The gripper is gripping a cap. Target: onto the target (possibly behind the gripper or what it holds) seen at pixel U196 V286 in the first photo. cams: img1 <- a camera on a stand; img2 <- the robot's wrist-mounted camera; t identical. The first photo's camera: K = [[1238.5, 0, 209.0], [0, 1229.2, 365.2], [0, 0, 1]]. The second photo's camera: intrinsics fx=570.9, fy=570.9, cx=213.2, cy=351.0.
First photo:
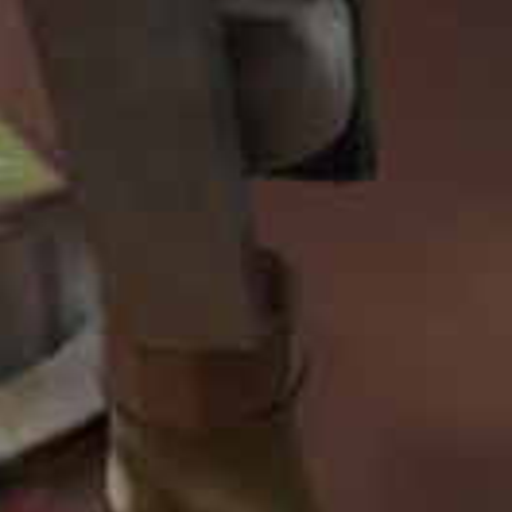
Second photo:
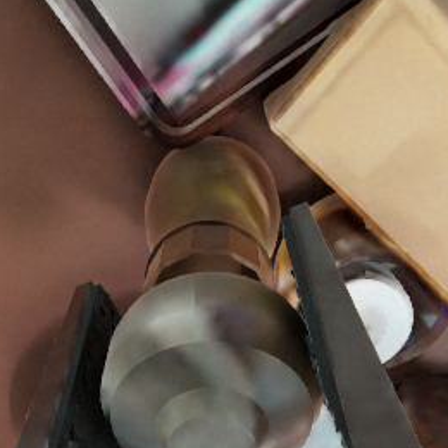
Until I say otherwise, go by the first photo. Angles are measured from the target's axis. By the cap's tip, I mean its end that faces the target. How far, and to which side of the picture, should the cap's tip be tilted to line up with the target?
4° to the left

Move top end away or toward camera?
toward

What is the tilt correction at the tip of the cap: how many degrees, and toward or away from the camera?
4° away from the camera

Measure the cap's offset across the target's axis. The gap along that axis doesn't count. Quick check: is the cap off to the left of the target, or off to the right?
It's off to the right.

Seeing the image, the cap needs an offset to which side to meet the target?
The left

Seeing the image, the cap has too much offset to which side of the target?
The right

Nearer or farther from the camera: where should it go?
farther

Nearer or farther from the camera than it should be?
nearer
